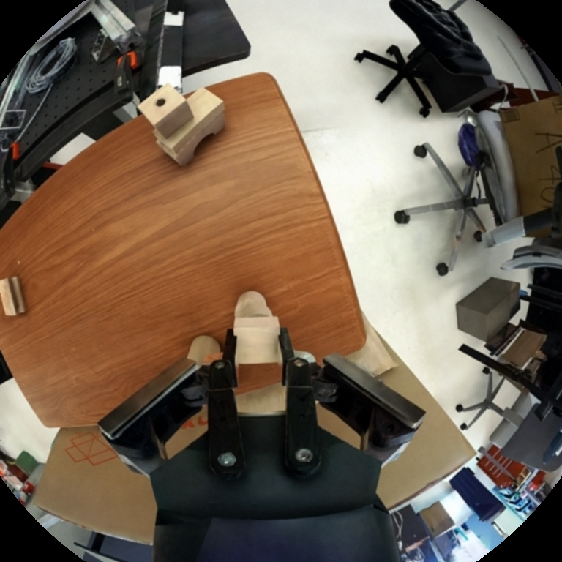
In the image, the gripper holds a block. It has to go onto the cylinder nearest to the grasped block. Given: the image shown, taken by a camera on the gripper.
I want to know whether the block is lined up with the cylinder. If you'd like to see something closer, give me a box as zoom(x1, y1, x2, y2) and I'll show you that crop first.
zoom(210, 270, 310, 370)
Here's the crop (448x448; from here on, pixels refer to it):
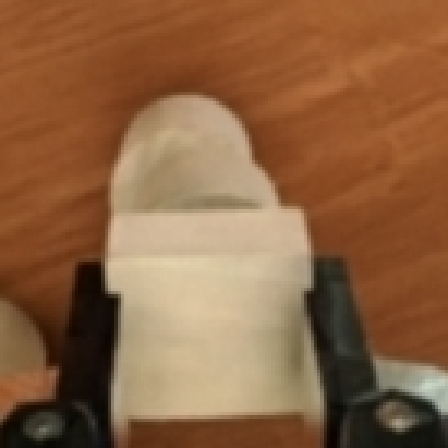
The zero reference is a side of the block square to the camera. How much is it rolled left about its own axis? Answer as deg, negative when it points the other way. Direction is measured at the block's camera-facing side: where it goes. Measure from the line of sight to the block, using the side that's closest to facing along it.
+1
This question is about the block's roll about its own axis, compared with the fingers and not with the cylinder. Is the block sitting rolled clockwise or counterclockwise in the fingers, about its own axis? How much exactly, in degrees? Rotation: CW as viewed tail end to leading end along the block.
counterclockwise, 2 degrees
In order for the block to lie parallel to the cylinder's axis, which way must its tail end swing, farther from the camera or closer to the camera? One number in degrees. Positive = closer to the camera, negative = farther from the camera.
+9
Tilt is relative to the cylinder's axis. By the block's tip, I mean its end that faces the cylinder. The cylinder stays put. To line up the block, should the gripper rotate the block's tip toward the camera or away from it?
Rotate the tip 9° away from the camera.
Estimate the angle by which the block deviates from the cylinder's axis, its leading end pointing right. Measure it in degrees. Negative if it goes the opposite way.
0
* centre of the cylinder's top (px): (209, 273)
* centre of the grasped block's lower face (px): (210, 290)
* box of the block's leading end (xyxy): [109, 204, 304, 367]
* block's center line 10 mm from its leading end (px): (211, 324)
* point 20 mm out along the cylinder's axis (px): (211, 321)
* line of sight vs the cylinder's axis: 21 degrees
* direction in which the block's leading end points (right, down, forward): [-0.11, -0.31, 0.94]
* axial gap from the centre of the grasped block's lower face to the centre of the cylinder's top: 7.5 mm
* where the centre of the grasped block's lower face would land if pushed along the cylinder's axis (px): (209, 273)
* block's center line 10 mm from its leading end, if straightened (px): (211, 314)
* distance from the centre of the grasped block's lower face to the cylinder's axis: 0.1 mm
